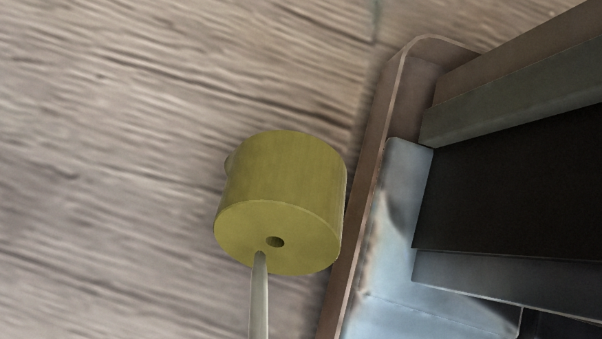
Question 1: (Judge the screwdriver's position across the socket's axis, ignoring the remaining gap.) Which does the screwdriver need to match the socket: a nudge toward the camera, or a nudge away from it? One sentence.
It needs a nudge toward the camera.

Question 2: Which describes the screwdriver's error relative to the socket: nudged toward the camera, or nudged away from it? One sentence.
It's nudged away from the camera.

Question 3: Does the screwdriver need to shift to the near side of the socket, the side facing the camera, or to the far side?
near

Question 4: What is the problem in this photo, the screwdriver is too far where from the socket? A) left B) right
A

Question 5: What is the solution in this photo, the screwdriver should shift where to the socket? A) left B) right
B

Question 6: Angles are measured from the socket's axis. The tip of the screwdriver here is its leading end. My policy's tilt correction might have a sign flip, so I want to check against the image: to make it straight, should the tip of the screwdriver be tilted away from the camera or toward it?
The tip should be tilted toward the camera.

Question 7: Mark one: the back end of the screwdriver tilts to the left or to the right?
right
